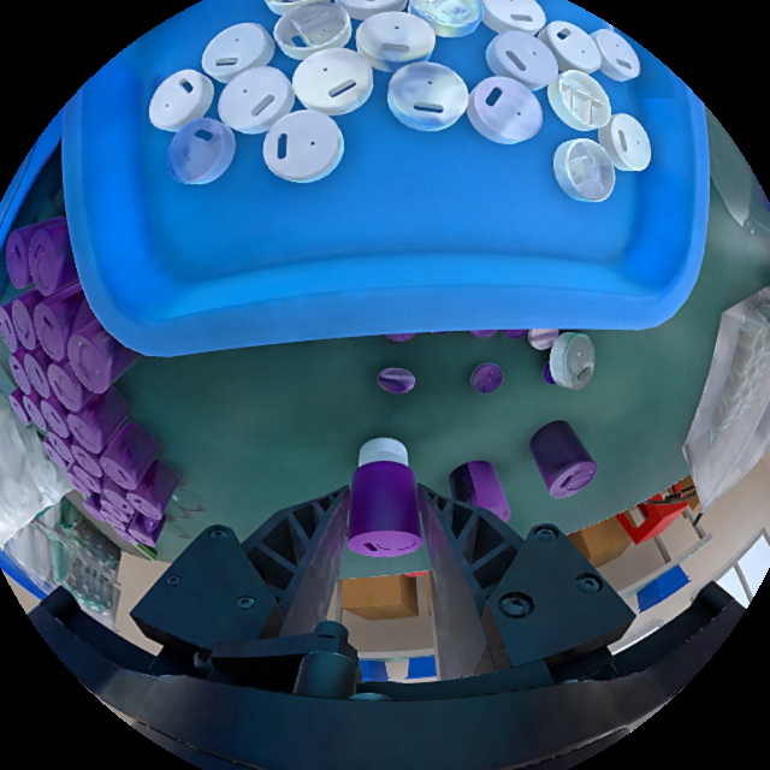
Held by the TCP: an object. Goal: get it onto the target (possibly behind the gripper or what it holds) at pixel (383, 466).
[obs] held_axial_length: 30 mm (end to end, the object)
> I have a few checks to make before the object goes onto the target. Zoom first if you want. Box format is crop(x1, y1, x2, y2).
crop(280, 390, 480, 590)
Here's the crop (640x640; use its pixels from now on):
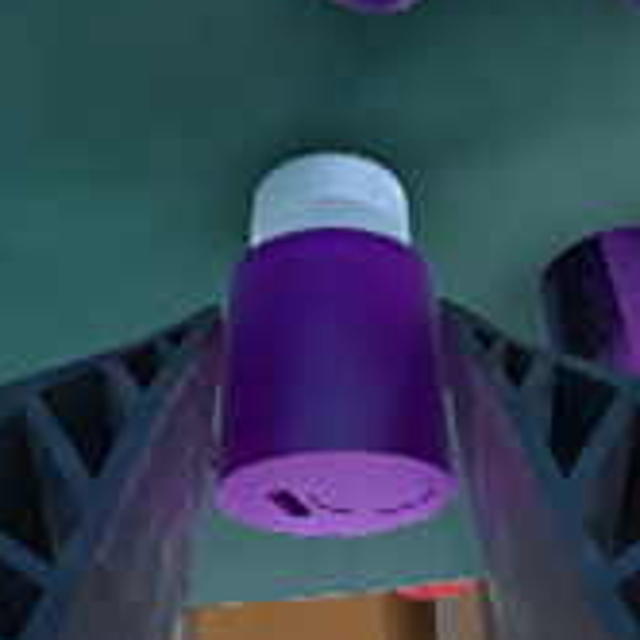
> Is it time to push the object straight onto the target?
Not yet. Tilt the object's back end 3.9 degrees nearer to the camera, pivoting on its leading end. Shift the object 5.1 mm further from the camera. Then slide it straight on.
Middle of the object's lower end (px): [329, 288]
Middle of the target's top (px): [331, 246]
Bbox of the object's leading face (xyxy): [226, 225, 432, 340]
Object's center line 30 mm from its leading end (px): [336, 498]
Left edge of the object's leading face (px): [226, 289]
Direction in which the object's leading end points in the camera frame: [-0.03, -0.61, 0.79]
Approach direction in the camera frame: [-0.03, -0.55, 0.83]
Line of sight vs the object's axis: 56.0 degrees
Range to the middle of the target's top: 13.8 cm
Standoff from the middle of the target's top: 11.8 mm
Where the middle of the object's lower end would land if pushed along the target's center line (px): [328, 222]
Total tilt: 3.9 degrees
